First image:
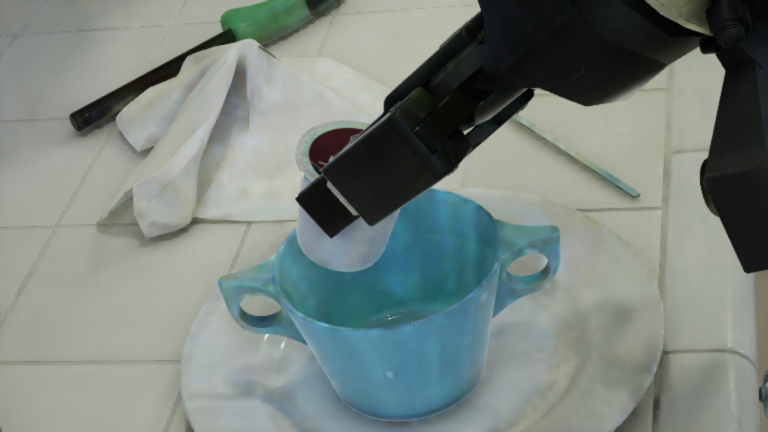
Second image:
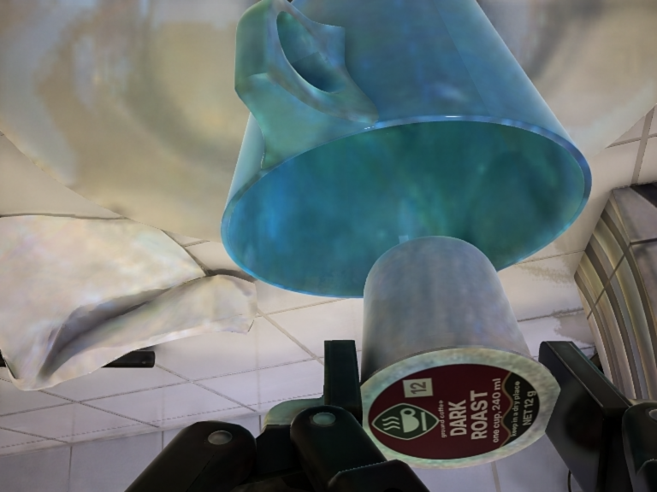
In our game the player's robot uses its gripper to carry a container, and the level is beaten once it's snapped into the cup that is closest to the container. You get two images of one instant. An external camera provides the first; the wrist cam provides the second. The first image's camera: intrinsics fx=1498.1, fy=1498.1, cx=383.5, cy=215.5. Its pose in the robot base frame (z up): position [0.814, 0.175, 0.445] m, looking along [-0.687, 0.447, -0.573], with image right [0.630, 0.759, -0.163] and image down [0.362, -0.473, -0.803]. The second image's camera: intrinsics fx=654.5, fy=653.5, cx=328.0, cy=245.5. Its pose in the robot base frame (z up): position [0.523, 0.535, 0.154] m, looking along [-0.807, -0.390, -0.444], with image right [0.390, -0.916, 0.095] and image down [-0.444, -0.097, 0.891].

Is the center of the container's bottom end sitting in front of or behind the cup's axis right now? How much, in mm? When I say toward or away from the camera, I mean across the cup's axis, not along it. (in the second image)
18.1 mm behind
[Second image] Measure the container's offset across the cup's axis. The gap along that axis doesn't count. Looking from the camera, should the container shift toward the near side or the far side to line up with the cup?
Near side
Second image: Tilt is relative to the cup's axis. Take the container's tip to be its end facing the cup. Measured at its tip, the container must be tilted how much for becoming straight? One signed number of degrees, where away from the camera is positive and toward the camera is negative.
-21°
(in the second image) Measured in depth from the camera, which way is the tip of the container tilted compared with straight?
Away from the camera
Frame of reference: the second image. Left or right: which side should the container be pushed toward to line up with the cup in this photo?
left
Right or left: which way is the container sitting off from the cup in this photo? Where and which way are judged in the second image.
right
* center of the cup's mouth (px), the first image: (386, 254)
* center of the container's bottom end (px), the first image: (339, 244)
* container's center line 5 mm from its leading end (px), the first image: (341, 235)
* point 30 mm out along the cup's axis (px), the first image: (374, 195)
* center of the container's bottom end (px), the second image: (428, 278)
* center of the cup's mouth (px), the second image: (403, 229)
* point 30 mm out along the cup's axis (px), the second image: (421, 334)
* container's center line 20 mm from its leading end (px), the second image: (437, 331)
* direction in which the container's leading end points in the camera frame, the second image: [-0.01, -0.68, 0.74]
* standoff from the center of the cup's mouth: 7.7 mm
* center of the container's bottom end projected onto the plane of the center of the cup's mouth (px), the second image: (423, 254)
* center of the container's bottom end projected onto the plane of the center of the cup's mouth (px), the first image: (342, 258)
